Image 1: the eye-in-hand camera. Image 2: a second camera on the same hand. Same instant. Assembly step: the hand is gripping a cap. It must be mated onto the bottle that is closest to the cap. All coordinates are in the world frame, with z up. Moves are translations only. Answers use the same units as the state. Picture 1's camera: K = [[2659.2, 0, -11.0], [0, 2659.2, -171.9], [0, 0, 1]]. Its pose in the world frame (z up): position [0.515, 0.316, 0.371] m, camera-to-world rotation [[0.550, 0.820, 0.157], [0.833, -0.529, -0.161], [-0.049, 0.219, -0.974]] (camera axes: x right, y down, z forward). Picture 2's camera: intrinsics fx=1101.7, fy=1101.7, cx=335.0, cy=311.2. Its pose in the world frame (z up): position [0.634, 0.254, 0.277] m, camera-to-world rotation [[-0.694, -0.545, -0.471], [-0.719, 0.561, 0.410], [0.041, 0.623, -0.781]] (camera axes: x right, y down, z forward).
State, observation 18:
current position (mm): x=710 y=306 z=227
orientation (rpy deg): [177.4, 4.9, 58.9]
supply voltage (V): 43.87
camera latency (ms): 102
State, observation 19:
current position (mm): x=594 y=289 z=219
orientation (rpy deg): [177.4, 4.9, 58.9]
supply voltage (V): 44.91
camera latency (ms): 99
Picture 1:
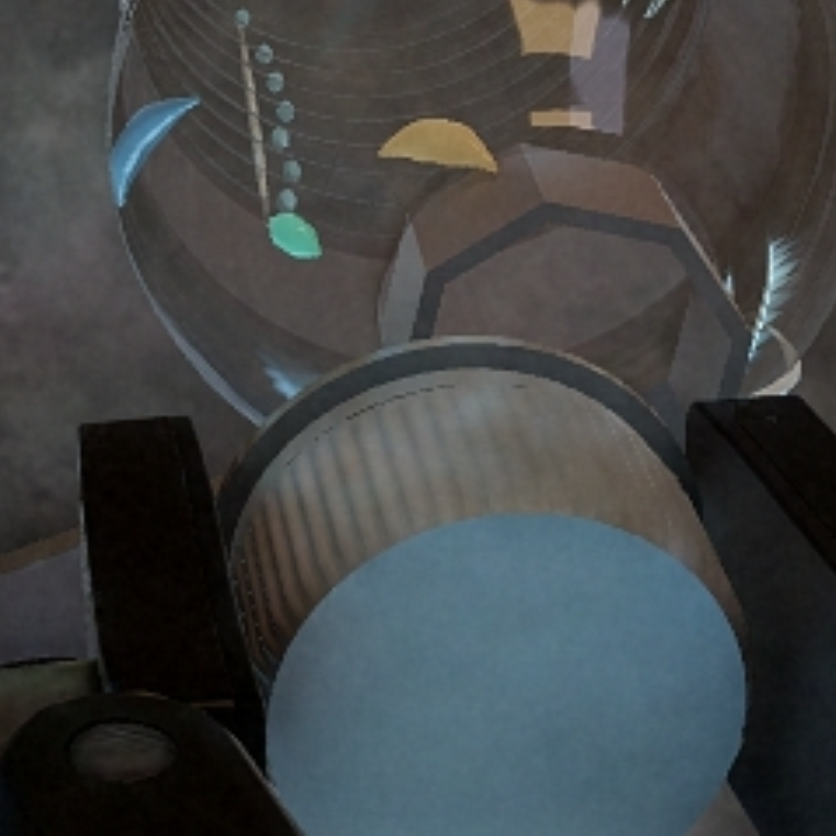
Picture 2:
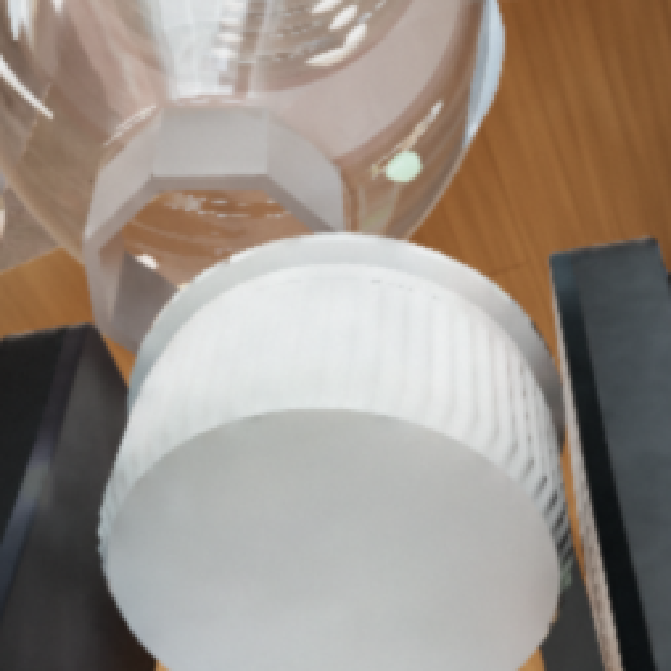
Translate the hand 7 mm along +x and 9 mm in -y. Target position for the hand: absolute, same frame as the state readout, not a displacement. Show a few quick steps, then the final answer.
Now at x=594 y=289 z=219
Move by x=7 y=-9 z=0
x: 594 + 7 = 601
y: 289 - 9 = 280
z: 219 + 0 = 219
Final answer: x=601 y=280 z=219

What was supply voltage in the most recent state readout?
44.91 V

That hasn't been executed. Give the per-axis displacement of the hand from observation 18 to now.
x=-116 y=-17 z=-8
